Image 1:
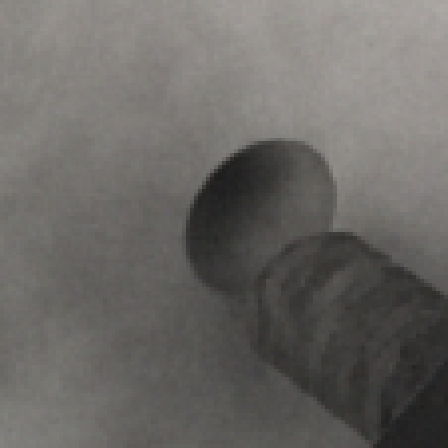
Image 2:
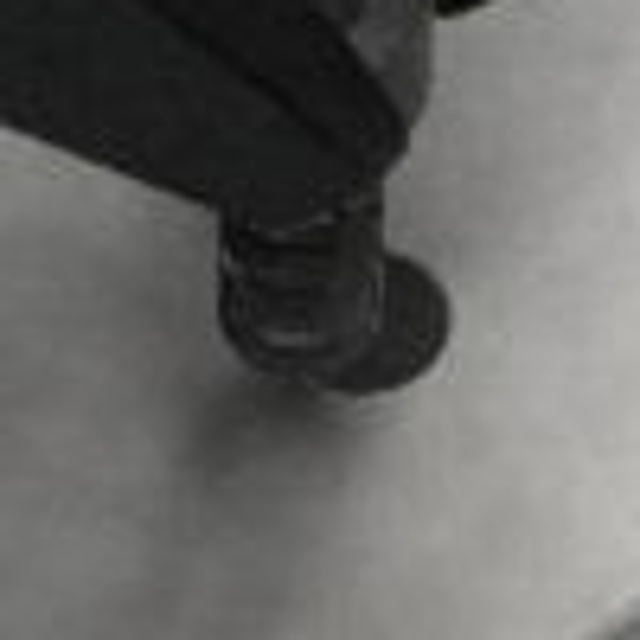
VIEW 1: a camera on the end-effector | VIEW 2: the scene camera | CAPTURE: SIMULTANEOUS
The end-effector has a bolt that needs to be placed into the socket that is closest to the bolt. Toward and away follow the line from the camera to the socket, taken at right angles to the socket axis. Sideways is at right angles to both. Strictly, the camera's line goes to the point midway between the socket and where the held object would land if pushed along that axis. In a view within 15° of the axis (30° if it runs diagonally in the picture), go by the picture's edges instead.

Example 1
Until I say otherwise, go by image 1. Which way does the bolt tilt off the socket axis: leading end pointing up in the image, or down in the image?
Down
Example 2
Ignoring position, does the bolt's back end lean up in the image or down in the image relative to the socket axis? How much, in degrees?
Up, 3°
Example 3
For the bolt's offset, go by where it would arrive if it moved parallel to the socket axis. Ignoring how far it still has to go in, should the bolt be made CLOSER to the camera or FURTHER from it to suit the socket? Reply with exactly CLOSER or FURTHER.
CLOSER
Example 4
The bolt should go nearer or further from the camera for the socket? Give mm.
Nearer, 3 mm.
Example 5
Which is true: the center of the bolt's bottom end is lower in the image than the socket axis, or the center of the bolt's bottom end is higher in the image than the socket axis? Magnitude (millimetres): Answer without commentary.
Lower, 2 mm
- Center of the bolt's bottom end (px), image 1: (310,297)
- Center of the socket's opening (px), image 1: (264,219)
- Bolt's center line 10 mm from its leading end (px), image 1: (415,373)
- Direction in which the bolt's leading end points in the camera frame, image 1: [-0.63, -0.23, 0.74]
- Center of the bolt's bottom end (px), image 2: (299,315)
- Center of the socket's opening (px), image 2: (360,320)
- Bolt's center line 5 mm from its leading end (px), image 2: (300,258)
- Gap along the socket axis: 3 mm
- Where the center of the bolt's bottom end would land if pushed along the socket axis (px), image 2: (301,355)
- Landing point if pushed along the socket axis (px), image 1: (281,272)
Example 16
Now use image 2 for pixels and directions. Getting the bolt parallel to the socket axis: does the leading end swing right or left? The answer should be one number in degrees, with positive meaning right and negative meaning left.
2
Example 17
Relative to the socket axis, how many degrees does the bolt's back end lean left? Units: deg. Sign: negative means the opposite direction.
-2
